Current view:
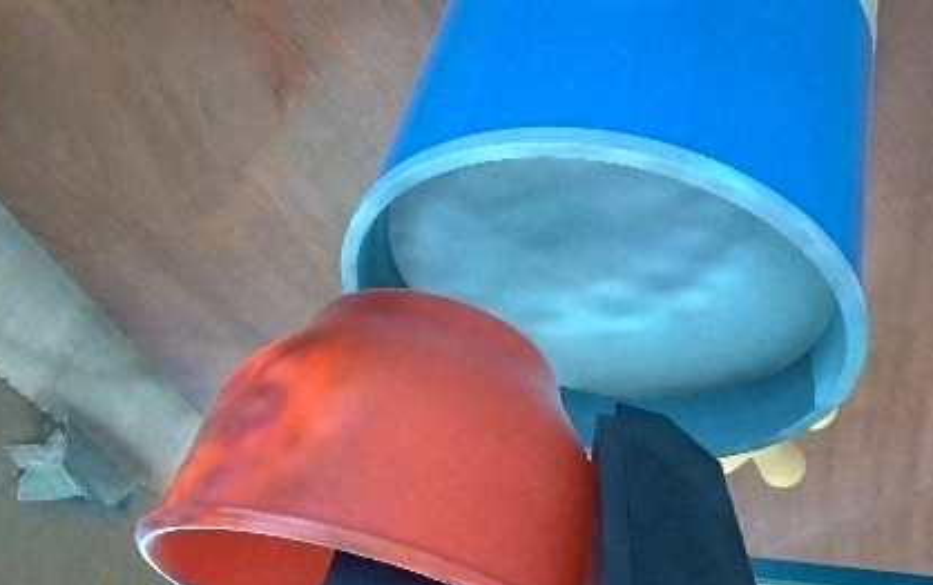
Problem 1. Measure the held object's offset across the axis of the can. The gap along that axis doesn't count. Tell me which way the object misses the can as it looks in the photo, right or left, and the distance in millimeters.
Left, 17.0 millimeters
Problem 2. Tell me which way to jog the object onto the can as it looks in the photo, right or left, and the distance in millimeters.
Right, 17.0 millimeters
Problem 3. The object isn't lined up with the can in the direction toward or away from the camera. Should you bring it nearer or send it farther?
Farther
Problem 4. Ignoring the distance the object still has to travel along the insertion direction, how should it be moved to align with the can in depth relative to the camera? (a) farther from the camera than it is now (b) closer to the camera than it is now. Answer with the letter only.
a
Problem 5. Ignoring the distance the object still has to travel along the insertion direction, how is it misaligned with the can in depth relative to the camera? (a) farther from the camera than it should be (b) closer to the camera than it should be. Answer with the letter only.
b
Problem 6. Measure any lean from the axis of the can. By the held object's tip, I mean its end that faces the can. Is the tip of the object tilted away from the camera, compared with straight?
No
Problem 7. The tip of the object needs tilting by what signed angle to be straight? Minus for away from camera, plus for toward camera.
-3°
